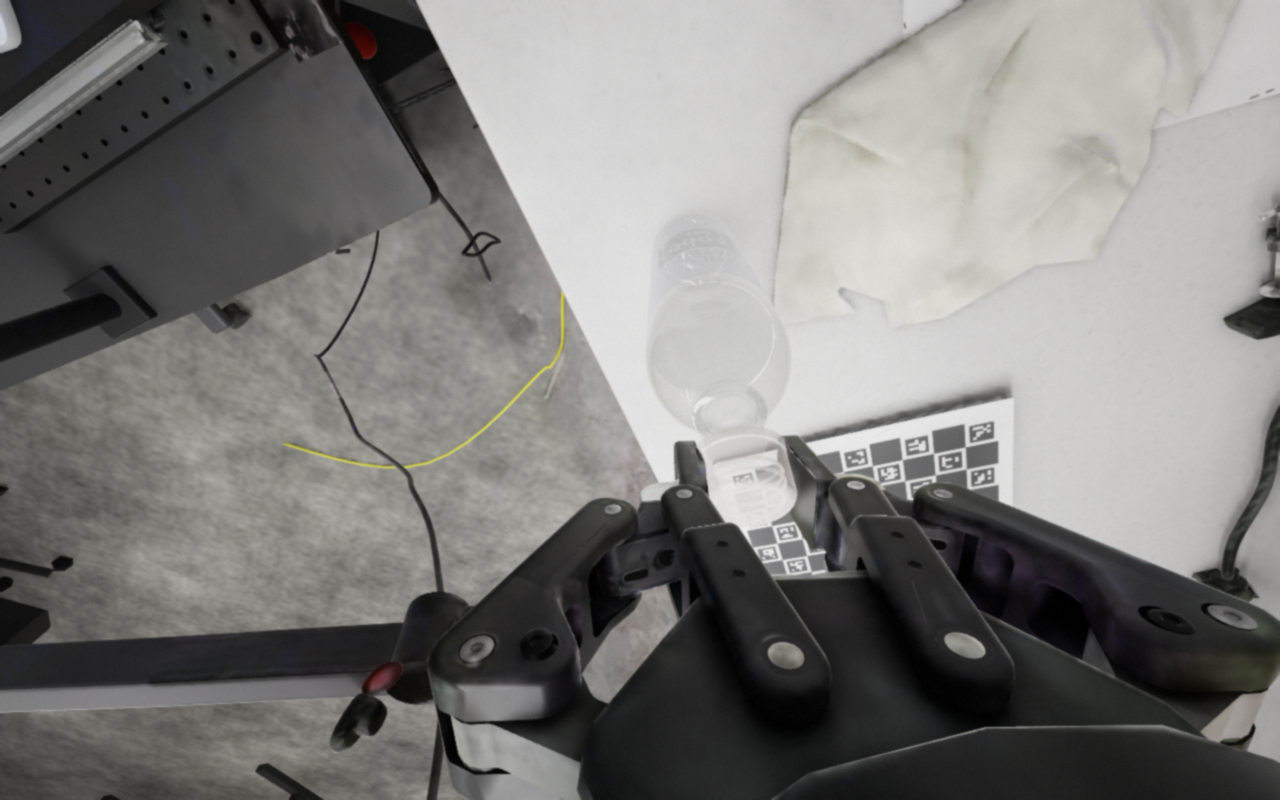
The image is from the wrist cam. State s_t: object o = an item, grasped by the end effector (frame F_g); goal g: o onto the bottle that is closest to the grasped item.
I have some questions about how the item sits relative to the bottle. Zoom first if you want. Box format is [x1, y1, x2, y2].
[610, 310, 880, 580]
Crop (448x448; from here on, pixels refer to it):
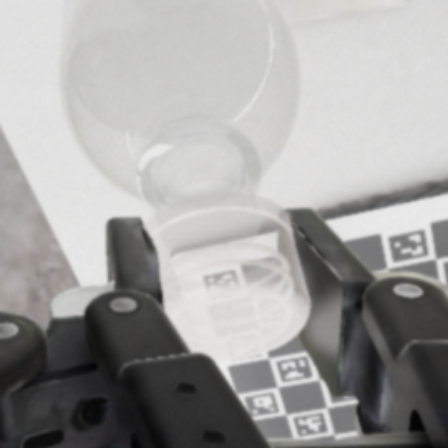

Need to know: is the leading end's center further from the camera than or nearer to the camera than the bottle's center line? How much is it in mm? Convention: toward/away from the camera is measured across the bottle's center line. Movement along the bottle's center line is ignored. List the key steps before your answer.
Leading end at (212, 239), bottle at (199, 179)
Gap along the axis ≈ 38.9 mm
Pushed straight on, it lands at (191, 143)
Its miss has a component of 37.4 px nearer to the camera
Scale that way ≈ 3.47 px/mm
Offset = 37.4 / 3.47 = 10.8 mm
So: Nearer, 10.8 mm

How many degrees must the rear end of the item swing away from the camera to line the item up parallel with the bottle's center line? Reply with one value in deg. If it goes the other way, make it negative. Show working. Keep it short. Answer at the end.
Leading end at (212, 239)
10 mm back along its center line: (221, 282)
If it were straight, that would be at (220, 271)
The difference has a component of 13.2 px further from the camera
At about 4.08 px/mm, that's 13.2 / 4.08 = 3.2 mm
Its rear end leans asin(3.2 / 10) = 19° that way, so its leading end points nearer to the camera
So: -19
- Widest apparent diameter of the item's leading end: 157 px
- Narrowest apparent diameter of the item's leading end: 86 px
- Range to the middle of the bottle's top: 20.7 cm
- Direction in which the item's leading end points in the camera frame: [-0.03, -0.75, 0.66]
